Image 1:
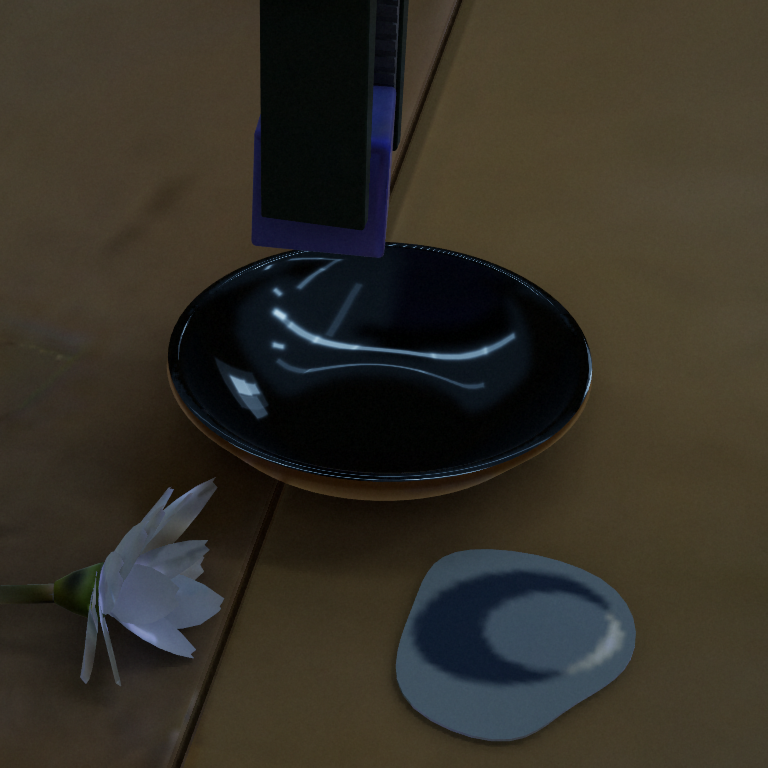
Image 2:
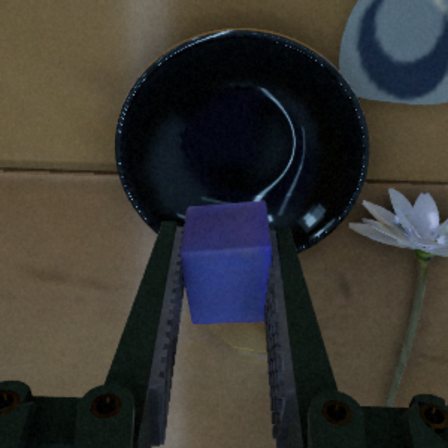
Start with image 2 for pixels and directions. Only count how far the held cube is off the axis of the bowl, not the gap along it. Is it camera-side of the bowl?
No.
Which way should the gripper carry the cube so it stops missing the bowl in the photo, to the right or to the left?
It should carry it to the right.
